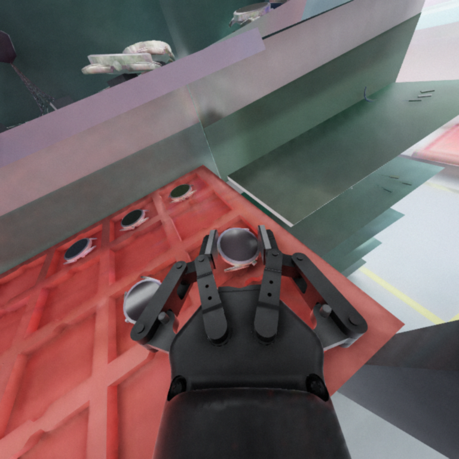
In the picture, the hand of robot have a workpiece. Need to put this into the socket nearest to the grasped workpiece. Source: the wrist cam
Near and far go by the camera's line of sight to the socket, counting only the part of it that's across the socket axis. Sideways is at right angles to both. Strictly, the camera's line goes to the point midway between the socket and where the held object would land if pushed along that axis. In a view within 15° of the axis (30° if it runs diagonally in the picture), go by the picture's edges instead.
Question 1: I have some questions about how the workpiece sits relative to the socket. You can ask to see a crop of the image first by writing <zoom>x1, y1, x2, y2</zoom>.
<zoom>130, 150, 340, 360</zoom>
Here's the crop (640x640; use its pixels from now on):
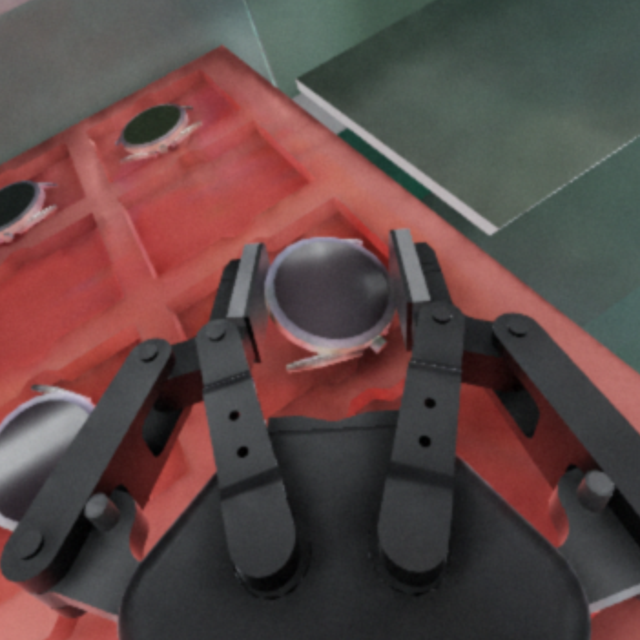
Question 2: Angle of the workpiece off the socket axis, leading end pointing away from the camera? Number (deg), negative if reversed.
9
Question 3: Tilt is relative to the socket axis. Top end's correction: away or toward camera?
away
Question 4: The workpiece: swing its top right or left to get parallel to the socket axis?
left
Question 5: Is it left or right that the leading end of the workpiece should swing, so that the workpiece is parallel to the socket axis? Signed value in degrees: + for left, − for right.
-19
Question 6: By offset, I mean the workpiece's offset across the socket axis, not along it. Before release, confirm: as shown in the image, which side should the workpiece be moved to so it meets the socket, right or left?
Left
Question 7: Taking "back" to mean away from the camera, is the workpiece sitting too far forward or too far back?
too far forward
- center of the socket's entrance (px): (291, 300)
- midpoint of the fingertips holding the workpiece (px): (328, 263)
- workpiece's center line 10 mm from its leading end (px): (331, 287)
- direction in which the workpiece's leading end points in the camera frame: [-0.10, 0.62, 0.78]
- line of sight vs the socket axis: 36 degrees
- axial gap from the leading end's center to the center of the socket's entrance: 11.8 mm
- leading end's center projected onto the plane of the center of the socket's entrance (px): (333, 318)
